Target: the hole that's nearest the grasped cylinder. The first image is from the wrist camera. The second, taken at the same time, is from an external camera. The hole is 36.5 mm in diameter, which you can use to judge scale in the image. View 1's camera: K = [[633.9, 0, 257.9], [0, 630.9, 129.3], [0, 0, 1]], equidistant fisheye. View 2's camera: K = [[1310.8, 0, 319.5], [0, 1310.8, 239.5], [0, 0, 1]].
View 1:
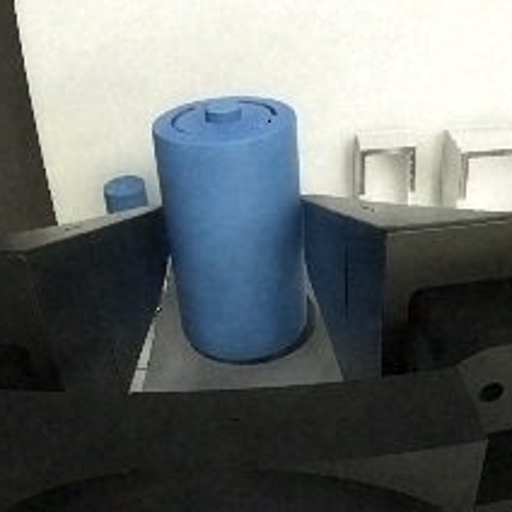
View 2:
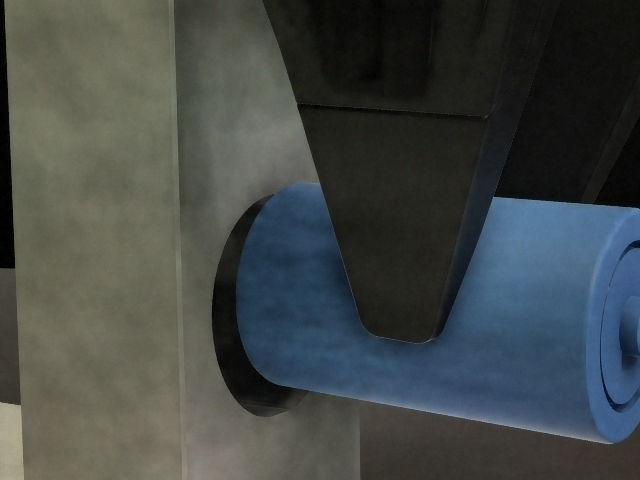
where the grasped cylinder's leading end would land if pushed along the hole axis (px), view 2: (282, 282)
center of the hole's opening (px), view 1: (250, 318)
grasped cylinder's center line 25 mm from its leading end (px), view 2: (425, 300)
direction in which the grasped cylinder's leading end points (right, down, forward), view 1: [0.07, 0.94, 0.34]
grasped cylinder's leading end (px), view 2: (291, 283)
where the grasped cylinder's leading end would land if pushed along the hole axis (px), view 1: (245, 327)

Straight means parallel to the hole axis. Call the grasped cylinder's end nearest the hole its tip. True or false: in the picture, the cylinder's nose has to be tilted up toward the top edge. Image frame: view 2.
False

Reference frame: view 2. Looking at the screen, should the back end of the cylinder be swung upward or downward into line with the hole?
upward
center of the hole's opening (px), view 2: (278, 305)
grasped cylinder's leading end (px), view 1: (244, 322)
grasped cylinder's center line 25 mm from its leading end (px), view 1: (236, 242)

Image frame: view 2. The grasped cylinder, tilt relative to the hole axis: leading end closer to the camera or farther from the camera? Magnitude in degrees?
1° farther
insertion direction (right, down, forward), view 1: [0.09, 0.92, 0.38]

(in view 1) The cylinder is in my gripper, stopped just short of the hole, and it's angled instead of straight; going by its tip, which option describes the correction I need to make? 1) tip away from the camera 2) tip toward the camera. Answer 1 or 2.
1

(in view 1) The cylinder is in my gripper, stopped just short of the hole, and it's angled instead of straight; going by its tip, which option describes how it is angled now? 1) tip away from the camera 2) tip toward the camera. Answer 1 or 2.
2
